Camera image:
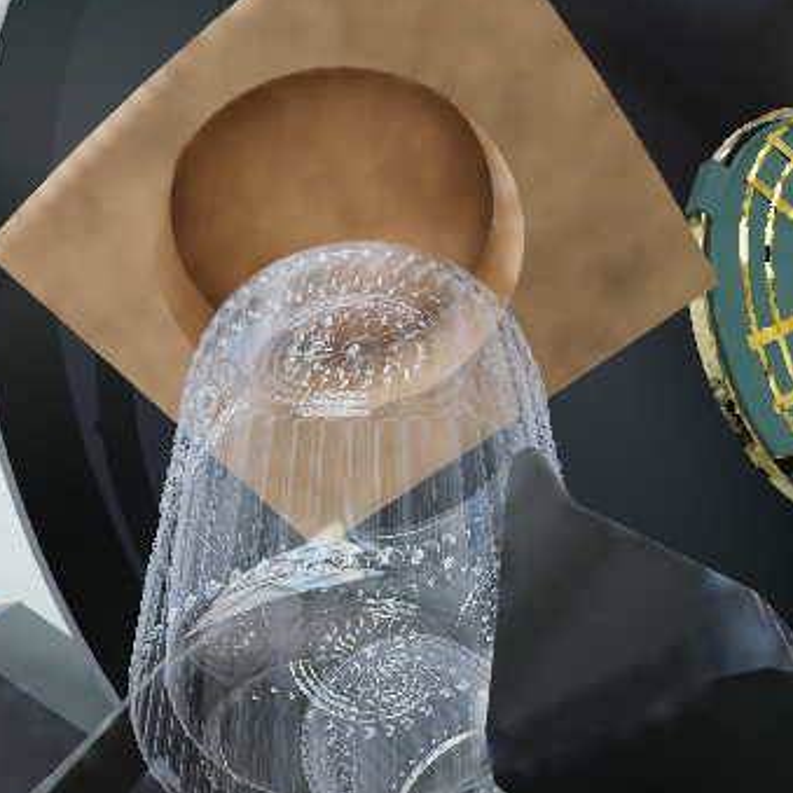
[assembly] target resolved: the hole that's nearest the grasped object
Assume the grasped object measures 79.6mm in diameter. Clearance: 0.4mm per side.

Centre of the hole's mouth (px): (341, 250)
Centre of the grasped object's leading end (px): (363, 403)
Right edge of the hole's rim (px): (523, 222)
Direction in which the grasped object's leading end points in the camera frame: [0.05, -0.65, 0.76]
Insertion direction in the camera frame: [-0.03, -0.64, 0.76]
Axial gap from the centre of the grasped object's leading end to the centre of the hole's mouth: 7.5 mm
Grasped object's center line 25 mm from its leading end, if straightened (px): (374, 464)
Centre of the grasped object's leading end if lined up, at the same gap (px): (343, 262)
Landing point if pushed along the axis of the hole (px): (360, 387)
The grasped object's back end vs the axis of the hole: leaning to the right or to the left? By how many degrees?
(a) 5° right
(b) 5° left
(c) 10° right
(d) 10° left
b
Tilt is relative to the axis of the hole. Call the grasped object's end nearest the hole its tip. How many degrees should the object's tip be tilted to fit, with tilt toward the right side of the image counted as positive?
-5°
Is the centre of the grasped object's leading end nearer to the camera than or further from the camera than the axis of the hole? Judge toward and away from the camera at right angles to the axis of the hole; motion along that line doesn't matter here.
Further
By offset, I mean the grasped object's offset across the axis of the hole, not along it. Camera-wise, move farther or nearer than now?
Nearer
